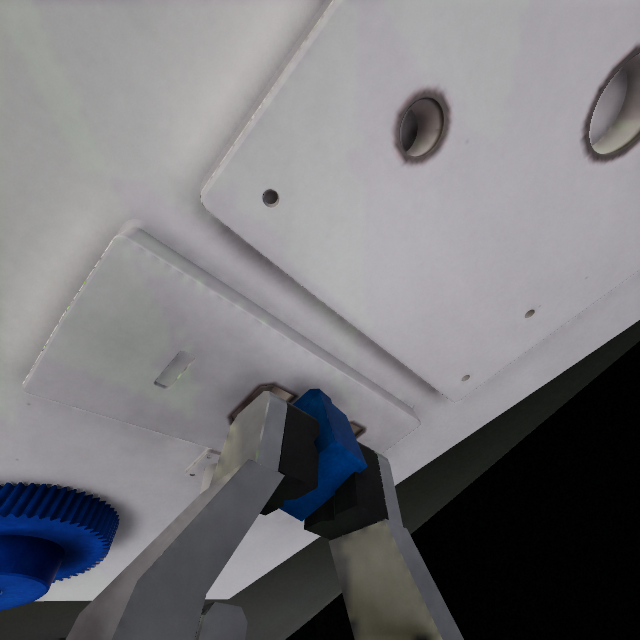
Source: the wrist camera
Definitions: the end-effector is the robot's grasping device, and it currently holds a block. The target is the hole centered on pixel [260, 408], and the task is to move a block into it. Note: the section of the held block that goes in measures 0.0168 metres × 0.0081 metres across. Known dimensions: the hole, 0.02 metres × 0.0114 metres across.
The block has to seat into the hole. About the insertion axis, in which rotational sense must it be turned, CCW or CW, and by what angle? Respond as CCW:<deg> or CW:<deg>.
CCW:7
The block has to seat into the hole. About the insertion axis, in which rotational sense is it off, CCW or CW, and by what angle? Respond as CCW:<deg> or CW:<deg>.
CW:7
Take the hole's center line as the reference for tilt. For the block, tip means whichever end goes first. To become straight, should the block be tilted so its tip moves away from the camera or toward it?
It should be tilted so its tip moves toward the camera.
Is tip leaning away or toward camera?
away
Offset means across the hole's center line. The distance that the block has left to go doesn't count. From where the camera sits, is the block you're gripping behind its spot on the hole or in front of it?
In front
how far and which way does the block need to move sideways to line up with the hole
13.3 mm left
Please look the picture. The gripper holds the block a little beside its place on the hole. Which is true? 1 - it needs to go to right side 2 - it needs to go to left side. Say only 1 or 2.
2
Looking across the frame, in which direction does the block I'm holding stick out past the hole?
To the right.
